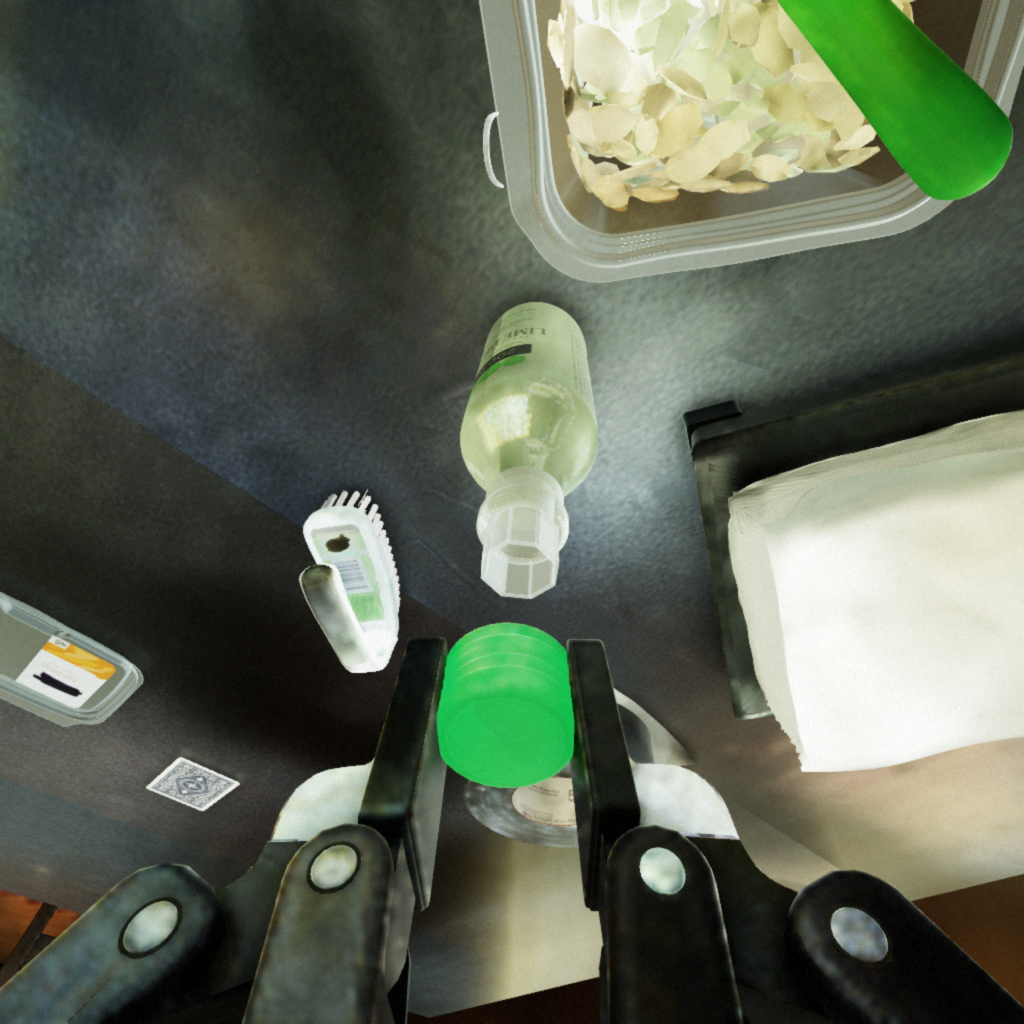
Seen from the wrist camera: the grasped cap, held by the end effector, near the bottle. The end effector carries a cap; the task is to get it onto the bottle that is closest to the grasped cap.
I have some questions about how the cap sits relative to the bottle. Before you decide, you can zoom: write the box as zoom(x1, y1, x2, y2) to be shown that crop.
zoom(310, 490, 650, 830)
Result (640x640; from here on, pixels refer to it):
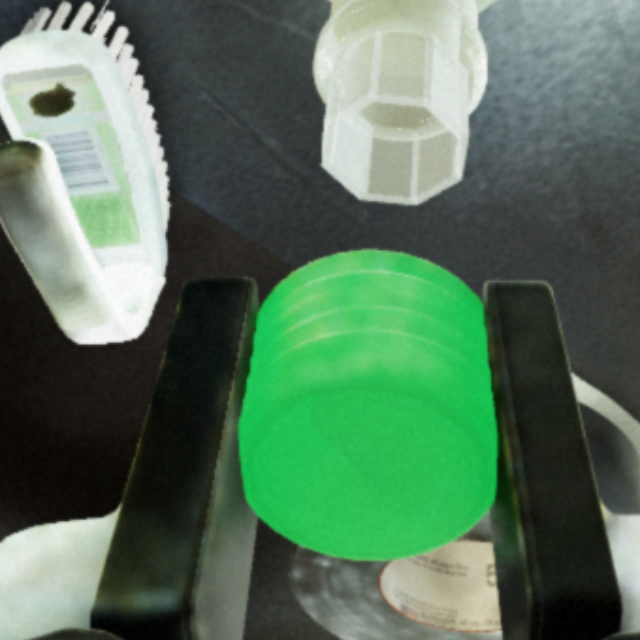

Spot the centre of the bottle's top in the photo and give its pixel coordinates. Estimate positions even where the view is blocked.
[394, 151]

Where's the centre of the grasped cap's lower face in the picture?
[374, 336]

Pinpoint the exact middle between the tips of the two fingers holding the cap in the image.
[370, 348]

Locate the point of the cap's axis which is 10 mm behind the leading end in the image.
[370, 409]

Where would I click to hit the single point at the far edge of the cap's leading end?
[368, 423]

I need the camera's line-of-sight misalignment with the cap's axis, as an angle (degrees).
42

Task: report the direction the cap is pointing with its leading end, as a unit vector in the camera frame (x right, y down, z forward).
[0.03, -0.44, 0.90]

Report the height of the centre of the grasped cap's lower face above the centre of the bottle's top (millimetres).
31.2

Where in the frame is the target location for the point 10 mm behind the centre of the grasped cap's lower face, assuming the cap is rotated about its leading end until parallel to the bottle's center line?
[368, 420]

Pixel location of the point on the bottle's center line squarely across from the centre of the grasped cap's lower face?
[379, 347]

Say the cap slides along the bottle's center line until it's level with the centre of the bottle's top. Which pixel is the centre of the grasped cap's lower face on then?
[390, 141]

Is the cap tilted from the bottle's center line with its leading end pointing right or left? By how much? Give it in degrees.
1° left

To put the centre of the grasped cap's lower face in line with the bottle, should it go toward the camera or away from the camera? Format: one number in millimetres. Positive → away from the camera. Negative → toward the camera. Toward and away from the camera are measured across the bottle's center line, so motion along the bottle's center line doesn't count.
1.6

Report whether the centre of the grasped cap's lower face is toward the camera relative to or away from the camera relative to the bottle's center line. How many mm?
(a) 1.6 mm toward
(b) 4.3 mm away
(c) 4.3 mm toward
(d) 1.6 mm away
a

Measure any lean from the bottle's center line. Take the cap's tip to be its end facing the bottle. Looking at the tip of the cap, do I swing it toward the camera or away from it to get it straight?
Toward

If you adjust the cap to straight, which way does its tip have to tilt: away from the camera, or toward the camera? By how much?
Toward the camera, 10 degrees

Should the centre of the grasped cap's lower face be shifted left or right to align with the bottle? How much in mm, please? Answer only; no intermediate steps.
0.6 mm right
